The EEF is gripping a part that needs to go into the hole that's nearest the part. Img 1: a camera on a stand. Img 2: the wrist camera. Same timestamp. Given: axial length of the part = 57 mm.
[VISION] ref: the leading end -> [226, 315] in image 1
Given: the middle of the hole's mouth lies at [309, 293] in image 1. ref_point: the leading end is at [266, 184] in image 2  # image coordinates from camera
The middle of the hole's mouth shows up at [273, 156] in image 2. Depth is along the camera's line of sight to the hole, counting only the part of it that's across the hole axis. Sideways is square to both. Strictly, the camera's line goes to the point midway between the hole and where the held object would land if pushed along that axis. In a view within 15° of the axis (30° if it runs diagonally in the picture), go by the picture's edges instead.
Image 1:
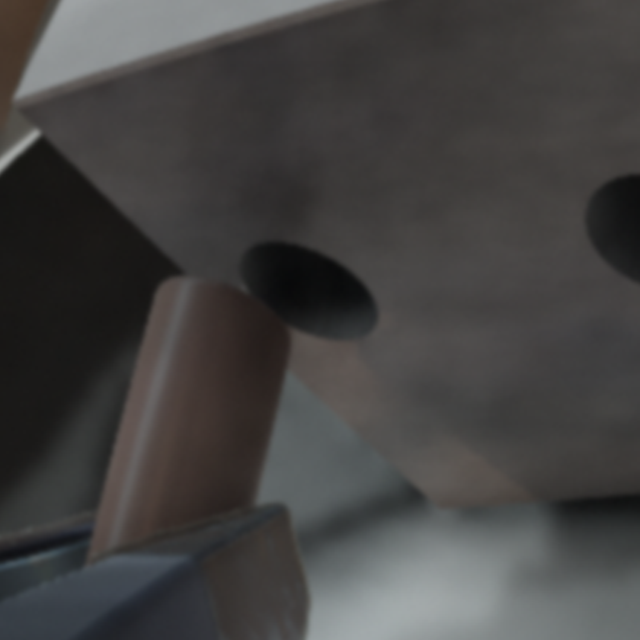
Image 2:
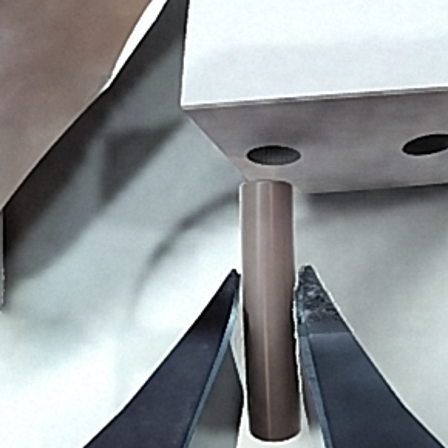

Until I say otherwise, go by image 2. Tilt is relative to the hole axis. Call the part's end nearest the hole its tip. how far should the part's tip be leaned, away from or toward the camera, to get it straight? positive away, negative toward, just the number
+4°

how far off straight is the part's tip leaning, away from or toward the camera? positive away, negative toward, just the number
-4°

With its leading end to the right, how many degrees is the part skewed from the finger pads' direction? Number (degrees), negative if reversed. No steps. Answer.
0

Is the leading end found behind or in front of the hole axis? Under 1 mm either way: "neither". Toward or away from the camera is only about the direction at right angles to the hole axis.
In front

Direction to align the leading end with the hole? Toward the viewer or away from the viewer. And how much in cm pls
Away, 1.1 cm
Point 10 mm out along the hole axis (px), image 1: [287, 375]
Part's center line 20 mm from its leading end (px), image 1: [180, 509]
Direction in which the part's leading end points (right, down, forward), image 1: [0.09, -0.88, 0.47]
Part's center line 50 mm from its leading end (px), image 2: [274, 400]
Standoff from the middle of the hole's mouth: 1.0 cm
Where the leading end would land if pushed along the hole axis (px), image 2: [265, 143]
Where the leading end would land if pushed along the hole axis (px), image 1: [251, 234]

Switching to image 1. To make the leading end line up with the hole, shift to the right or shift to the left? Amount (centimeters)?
Right, 0.7 cm

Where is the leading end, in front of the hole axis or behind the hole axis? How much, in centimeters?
In front, 0.8 cm
